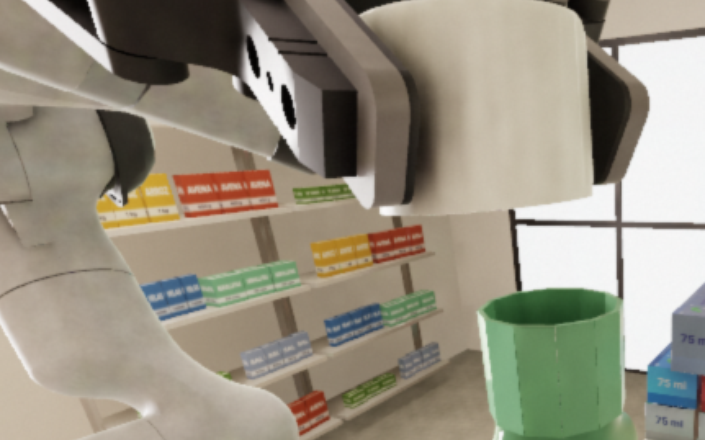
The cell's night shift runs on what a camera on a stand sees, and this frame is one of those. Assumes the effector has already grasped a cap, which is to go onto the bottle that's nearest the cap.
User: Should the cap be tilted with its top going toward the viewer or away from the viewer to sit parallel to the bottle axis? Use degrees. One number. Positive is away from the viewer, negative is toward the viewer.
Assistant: -1.3

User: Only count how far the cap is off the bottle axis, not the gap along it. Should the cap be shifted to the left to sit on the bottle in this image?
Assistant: No

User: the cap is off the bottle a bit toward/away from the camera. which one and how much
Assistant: toward, 19.2 mm
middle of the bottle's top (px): (550, 304)
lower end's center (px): (490, 204)
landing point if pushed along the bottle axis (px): (504, 330)
